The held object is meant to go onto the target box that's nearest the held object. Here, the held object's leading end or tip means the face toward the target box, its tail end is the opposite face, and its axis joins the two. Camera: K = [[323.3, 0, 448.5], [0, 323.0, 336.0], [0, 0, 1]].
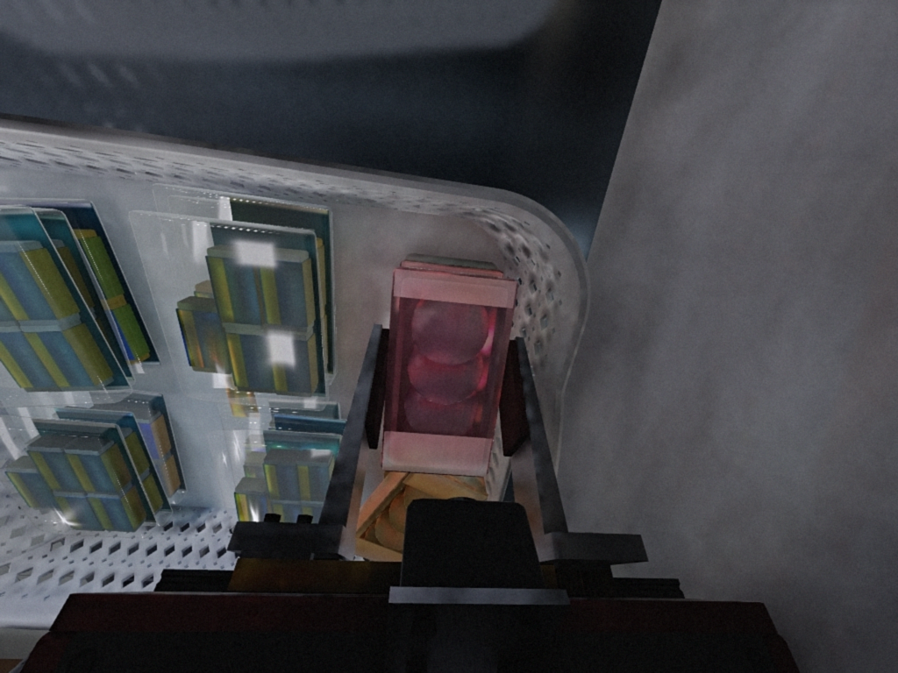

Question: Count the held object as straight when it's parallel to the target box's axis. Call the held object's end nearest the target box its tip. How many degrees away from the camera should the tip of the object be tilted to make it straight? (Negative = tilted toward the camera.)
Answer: -11.1°

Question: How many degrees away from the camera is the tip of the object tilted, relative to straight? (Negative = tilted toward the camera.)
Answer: 11.1°
